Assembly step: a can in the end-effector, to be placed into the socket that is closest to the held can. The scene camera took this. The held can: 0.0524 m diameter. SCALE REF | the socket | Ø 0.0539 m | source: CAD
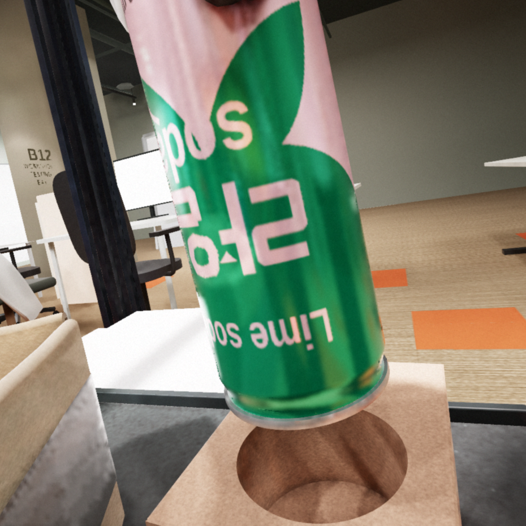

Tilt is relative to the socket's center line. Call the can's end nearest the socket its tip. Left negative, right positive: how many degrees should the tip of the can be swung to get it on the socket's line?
-3°
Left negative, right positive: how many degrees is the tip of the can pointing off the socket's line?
3°
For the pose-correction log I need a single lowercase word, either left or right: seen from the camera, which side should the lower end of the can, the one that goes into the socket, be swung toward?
left
